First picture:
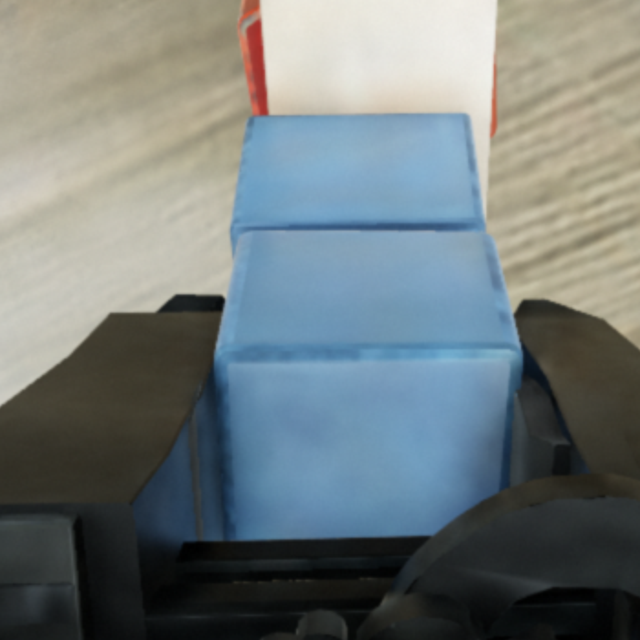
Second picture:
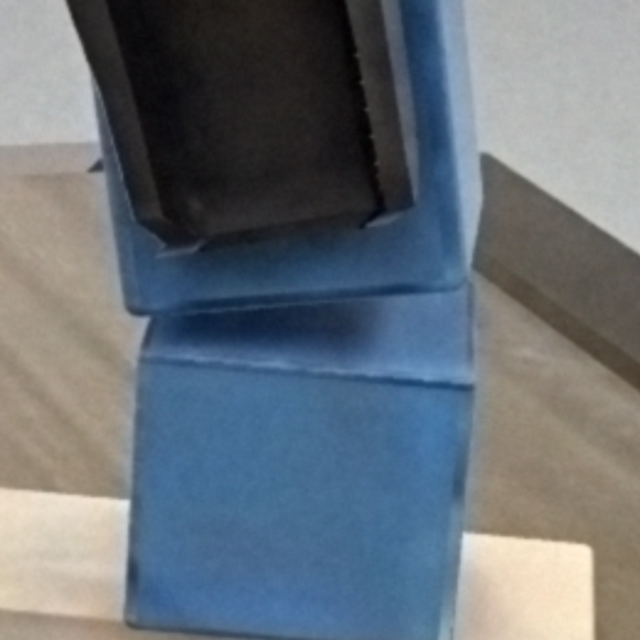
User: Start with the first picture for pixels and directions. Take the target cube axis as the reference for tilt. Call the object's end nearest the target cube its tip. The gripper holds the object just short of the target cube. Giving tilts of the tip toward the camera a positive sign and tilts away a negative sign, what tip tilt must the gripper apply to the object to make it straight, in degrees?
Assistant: +10.6°
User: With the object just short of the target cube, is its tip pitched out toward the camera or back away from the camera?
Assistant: Back away from the camera
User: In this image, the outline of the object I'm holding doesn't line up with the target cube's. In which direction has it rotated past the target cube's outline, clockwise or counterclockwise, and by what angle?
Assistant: Clockwise, 2.5°.
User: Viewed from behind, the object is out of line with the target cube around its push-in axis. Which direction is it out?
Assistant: Clockwise
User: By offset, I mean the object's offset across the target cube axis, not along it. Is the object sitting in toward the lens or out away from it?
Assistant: in
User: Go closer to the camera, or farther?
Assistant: Farther.
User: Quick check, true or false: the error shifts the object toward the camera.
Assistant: True
